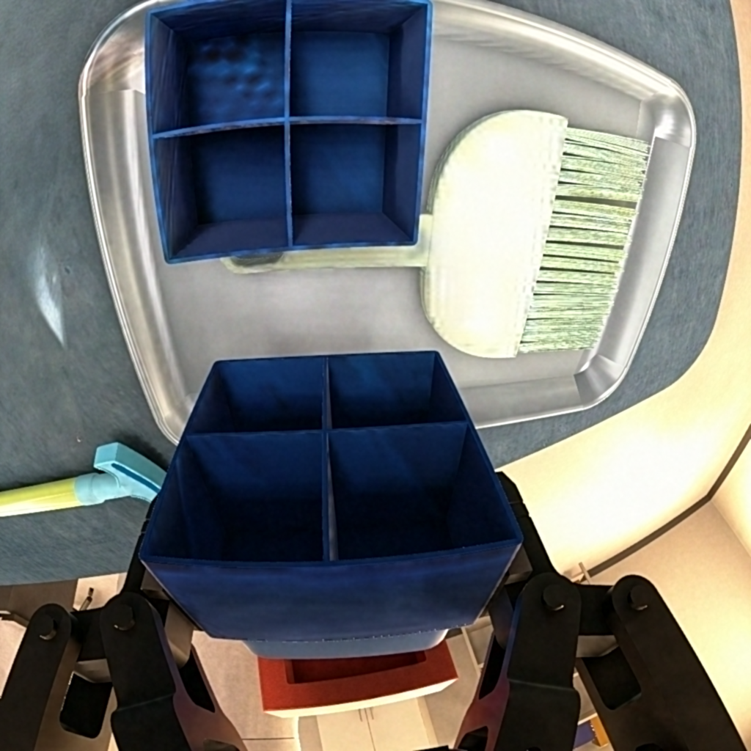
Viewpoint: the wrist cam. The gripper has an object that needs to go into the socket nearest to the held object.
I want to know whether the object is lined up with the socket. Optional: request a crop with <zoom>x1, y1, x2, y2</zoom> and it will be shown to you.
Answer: <zoom>120, 331, 540, 751</zoom>
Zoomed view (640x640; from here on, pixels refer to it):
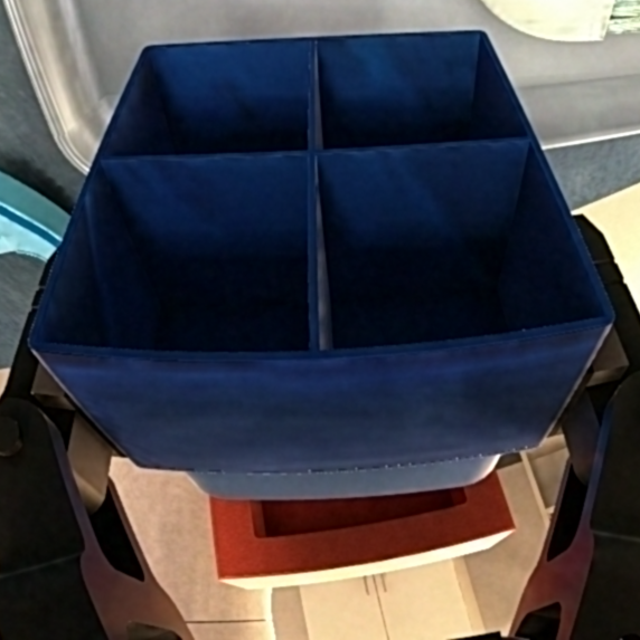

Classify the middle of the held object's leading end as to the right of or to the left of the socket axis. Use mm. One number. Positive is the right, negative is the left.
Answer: 0

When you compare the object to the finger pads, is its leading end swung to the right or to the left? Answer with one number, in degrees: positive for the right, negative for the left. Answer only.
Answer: 0.1

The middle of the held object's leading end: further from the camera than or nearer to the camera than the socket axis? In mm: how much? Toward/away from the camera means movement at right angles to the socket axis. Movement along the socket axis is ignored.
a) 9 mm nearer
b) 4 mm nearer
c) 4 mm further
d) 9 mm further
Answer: a

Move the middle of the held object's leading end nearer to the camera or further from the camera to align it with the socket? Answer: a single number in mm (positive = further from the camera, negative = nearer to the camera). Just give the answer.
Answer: 9

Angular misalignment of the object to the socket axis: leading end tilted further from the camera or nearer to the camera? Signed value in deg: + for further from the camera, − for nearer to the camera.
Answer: -3.7

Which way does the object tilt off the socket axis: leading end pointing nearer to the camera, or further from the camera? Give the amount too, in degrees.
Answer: Nearer, 3.7°

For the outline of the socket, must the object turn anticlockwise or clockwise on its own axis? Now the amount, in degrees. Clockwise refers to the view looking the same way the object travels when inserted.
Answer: Anticlockwise, 6.5°

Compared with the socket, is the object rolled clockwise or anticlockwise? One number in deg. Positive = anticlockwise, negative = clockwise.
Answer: -6.5

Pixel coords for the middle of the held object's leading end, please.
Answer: [335, 363]

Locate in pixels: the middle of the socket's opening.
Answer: [342, 432]

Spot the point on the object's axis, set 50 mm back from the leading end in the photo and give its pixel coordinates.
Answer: [316, 200]

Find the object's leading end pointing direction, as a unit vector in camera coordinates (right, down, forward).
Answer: [-0.01, 0.84, 0.54]

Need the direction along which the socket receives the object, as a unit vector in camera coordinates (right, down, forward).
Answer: [-0.03, 0.81, 0.59]

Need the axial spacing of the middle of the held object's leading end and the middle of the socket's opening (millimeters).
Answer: 74 mm

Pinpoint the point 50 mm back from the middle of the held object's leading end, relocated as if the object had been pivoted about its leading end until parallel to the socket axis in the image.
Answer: [319, 216]

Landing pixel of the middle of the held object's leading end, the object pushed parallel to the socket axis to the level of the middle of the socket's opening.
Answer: [347, 456]

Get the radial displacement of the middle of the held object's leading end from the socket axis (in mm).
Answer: 9 mm
